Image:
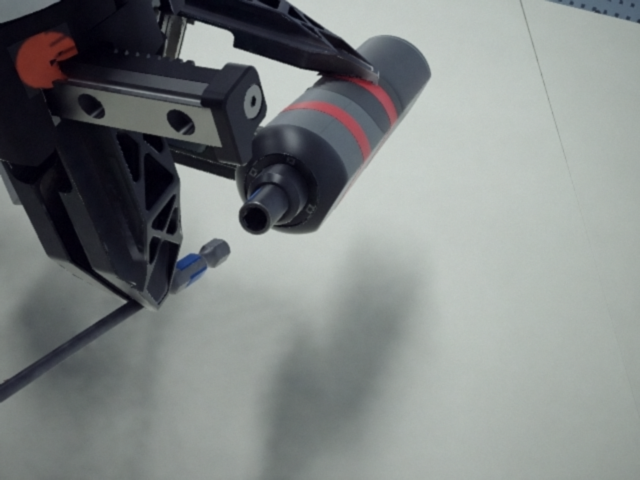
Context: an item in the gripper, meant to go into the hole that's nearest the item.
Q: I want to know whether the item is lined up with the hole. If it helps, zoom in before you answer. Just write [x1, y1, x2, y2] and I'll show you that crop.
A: [160, 180, 290, 310]
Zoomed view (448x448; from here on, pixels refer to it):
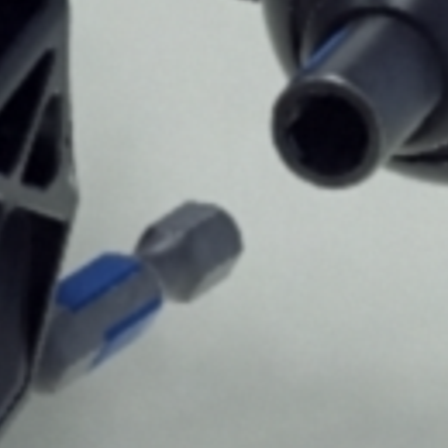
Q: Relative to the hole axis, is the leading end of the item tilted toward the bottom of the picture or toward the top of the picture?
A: Up
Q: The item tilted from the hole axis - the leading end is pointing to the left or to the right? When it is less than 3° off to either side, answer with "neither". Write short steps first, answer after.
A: Leading end at (214, 234)
20 mm back along its center line: (72, 327)
If it were straight, that would be at (123, 330)
The difference has a component of 54.0 px to the left
At about 12.08 px/mm, that's 54.0 / 12.08 = 4.5 mm
Its back end leans asin(4.5 / 20) = 13° that way, so its leading end points to the right
Answer: Right
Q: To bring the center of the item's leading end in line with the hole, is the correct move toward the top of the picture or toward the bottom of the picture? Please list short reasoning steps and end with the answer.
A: Leading end at (214, 234), hole at (326, 134)
Gap along the axis ≈ 7.5 mm
Pushed straight in, it lands at (246, 200)
Its miss has a component of 75.1 px toward the bottom of the picture
Scale that way ≈ 11.16 px/mm
Offset = 75.1 / 11.16 = 6.7 mm
Answer: Up
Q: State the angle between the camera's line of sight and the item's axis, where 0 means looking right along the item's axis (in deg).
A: 41°
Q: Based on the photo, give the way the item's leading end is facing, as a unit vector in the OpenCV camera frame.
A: [0.48, -0.36, 0.80]
